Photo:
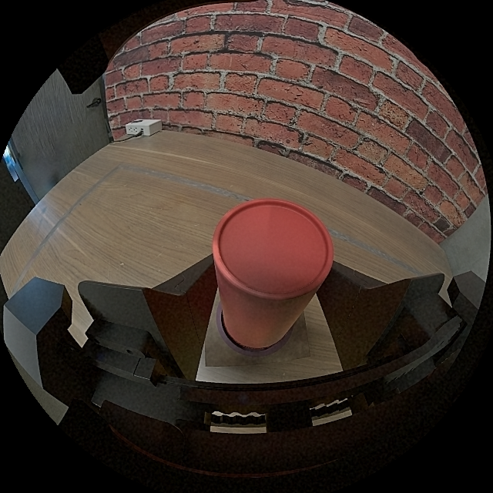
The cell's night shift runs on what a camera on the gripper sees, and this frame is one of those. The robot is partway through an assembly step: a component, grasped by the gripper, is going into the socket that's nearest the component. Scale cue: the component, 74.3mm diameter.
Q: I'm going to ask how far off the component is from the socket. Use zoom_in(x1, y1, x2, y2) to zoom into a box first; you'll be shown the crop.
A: zoom_in(150, 190, 360, 400)
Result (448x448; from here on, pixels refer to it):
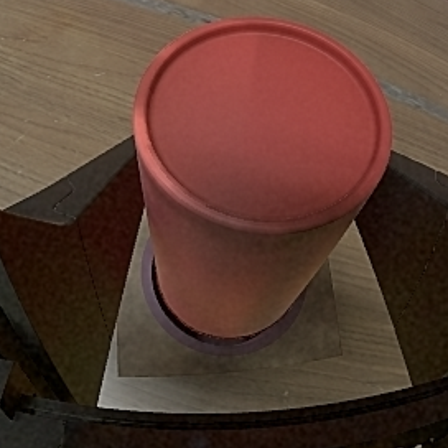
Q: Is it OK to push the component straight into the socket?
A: No. Swing the component's rear end 9 degrees to the right, pivoting on its leading end. Then guide it straight in.
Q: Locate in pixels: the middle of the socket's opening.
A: (227, 271)
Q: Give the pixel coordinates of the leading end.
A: (229, 267)
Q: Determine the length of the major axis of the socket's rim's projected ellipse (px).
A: 148 px
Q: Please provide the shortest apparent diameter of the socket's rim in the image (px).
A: 141 px
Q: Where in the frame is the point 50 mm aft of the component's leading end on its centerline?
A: (236, 239)
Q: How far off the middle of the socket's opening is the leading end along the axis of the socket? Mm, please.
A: Can't tell exactly from this far: probably 0 to 20 mm. A closer look would help.
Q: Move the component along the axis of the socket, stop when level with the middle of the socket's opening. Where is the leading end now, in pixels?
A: (226, 270)
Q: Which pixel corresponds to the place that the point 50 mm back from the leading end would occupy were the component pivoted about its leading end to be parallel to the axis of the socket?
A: (257, 240)
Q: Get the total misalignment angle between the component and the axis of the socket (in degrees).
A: 9 degrees
